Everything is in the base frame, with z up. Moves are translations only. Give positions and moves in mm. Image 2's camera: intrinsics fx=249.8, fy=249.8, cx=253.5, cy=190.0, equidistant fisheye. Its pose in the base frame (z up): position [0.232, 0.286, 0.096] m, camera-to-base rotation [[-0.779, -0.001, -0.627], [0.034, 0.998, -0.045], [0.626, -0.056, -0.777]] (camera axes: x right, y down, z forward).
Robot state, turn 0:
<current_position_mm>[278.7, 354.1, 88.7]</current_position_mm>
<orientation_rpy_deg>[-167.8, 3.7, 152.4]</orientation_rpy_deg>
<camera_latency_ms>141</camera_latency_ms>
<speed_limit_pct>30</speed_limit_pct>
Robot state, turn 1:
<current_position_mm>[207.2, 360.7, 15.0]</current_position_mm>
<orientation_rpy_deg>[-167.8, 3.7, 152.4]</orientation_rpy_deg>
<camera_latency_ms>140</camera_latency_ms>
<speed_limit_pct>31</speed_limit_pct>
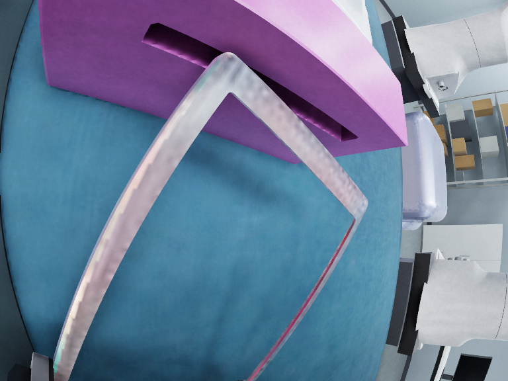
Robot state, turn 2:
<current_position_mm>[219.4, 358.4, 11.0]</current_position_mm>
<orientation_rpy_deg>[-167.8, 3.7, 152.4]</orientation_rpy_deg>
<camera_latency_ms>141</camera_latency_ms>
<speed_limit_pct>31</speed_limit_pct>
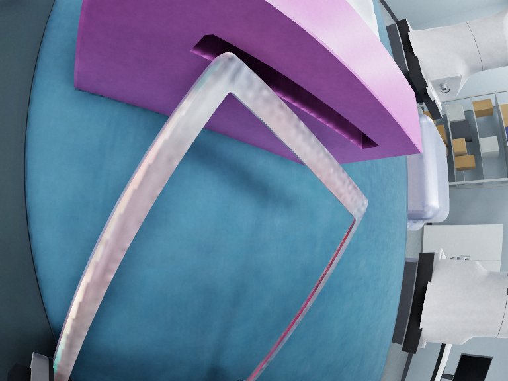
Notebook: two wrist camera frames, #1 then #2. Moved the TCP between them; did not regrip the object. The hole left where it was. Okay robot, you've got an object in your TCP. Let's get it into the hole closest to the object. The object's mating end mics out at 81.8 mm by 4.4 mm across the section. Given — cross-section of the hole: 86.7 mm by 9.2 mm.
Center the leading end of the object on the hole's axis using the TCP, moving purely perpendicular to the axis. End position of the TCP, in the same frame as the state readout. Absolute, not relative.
[220.7, 358.2, 9.6]
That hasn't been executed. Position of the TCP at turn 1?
[207.2, 360.7, 15.0]
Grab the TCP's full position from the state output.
[219.4, 358.4, 11.0]
